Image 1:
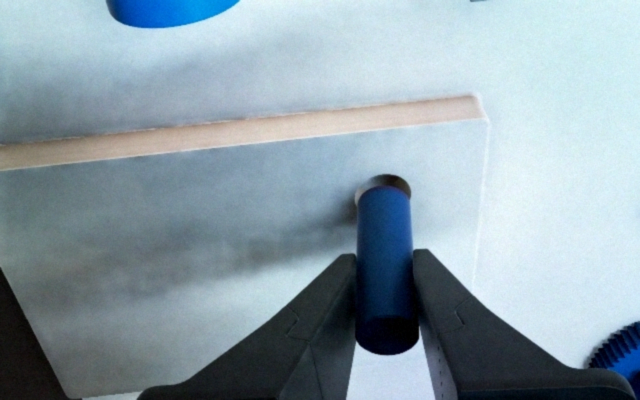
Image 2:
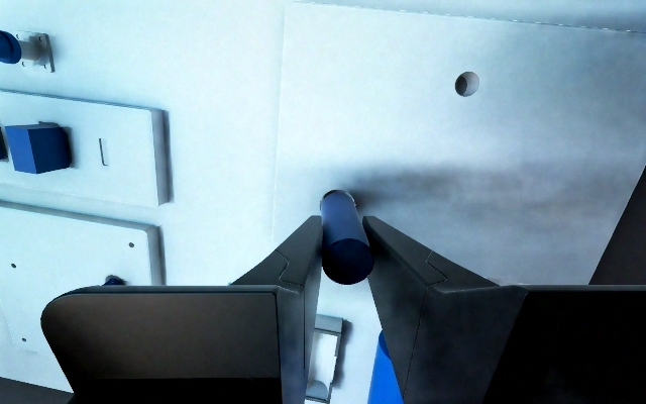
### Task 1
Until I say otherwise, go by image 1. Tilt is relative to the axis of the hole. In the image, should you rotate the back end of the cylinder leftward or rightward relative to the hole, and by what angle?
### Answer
Rightward, 8°
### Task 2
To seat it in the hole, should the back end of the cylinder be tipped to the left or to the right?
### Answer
right
